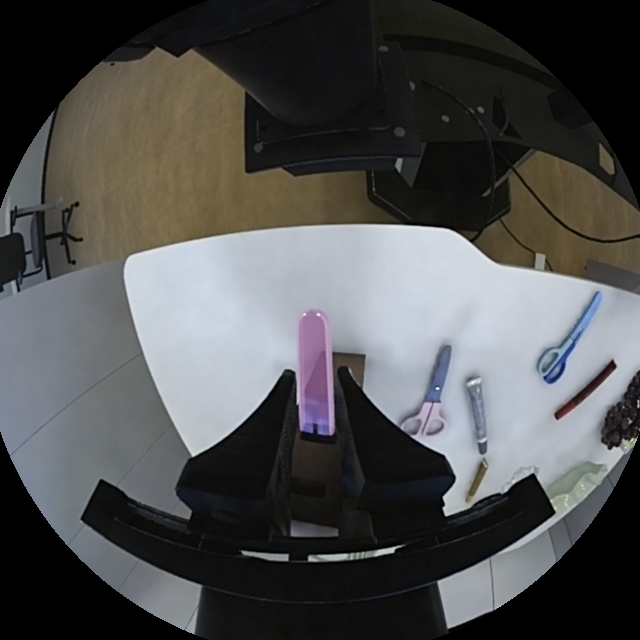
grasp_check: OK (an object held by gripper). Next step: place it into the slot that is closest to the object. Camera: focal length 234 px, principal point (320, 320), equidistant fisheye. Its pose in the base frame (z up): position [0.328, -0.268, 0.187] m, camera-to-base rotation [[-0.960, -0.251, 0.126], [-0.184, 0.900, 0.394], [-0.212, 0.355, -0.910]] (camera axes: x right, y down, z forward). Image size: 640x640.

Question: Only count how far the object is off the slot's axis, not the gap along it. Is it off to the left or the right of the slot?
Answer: left
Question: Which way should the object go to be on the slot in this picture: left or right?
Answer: right
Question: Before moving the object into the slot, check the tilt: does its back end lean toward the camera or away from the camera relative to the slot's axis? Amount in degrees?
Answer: away, 1 degree
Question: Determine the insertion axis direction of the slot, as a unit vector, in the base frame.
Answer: [-0.20, 0.98, 0.00]
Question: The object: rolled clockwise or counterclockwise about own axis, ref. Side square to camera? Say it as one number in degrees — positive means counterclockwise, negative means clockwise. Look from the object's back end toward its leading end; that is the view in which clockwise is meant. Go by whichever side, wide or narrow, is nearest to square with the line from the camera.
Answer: -15
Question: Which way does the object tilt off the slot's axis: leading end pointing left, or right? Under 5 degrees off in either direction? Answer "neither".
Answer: neither
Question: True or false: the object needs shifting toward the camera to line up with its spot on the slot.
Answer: True
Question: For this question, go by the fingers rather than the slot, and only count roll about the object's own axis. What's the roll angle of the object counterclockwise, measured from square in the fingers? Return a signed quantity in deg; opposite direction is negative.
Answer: -15
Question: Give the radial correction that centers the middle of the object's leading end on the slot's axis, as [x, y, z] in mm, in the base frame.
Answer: [-1.2, -0.3, 1.5]
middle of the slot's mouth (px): (319, 436)
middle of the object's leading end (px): (317, 428)
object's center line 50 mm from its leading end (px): (314, 349)
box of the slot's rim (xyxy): [299, 428, 337, 444]
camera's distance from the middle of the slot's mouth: 13.7 cm
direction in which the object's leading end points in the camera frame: [0.02, 0.94, 0.34]
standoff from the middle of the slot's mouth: 5.0 mm
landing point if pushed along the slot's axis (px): (317, 434)
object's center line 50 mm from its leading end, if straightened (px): (314, 350)
